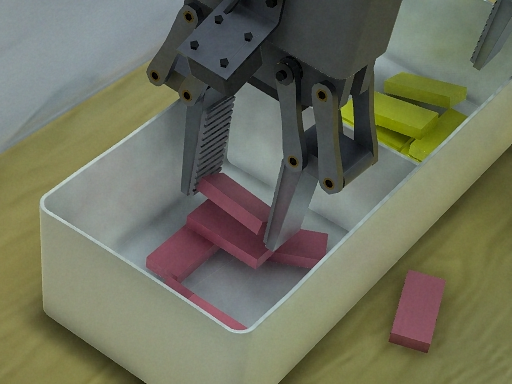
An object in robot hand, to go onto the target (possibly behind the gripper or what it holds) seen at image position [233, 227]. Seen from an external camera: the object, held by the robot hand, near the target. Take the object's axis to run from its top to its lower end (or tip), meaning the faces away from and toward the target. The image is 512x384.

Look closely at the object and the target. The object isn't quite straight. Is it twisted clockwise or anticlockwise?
clockwise

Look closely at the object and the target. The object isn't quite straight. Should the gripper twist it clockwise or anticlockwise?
anticlockwise

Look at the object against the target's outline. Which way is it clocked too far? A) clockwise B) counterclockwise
A

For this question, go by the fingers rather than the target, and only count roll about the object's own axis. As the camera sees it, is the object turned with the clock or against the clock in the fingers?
with

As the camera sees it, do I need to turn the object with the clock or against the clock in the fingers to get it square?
against

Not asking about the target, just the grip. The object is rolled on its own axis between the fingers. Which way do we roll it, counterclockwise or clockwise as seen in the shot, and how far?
Counterclockwise, 7.7°

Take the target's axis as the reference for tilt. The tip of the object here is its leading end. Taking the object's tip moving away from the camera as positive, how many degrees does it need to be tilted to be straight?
21.1°

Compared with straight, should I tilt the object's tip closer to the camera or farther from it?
Farther from the camera.

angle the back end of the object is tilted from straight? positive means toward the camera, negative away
-21.1°

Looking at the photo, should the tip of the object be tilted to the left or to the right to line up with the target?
To the right.
